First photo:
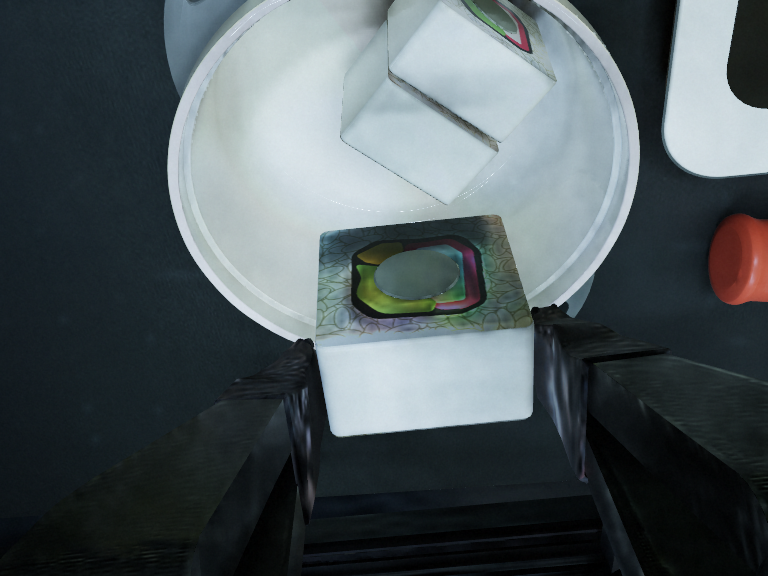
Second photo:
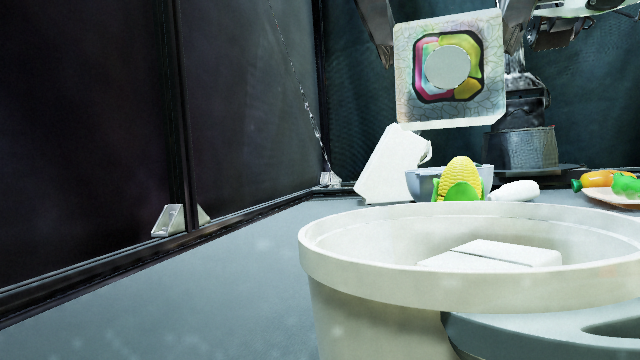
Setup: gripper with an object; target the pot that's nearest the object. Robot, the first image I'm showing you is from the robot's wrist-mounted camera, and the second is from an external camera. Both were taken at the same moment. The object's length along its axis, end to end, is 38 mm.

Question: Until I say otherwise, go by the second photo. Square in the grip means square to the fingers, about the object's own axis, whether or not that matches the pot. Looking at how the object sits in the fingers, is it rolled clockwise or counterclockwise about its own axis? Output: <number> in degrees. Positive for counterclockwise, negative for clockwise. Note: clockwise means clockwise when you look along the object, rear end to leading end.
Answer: 0
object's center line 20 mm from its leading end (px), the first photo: [421, 323]
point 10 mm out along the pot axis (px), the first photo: [407, 218]
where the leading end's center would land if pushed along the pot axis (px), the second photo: [452, 218]
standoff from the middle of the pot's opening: 37.0 mm
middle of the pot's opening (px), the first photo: [404, 195]
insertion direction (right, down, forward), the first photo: [-0.04, -0.64, 0.77]
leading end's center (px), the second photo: [447, 124]
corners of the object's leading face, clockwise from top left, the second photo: [396, 124], [506, 115], [495, 124], [401, 131]
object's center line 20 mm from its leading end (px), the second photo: [445, 72]
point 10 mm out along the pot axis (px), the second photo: [451, 195]
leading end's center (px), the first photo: [413, 265]
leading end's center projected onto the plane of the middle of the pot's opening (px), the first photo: [404, 172]
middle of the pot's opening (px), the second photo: [453, 222]
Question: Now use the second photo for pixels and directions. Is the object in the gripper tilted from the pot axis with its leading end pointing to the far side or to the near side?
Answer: near side
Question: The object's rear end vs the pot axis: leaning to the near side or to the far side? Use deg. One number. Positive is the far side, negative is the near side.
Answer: 5
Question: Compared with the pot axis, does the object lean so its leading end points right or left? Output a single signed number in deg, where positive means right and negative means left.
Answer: 0
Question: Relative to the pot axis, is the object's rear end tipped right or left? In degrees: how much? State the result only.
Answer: 0 deg
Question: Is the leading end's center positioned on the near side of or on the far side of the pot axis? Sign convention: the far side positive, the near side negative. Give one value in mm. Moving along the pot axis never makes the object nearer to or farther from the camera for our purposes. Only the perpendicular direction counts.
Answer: 7.0
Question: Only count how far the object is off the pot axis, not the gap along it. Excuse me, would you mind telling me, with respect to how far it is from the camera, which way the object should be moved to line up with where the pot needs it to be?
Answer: Nearer the camera
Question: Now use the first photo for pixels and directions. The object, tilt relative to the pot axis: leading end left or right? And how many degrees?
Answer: 1 deg left
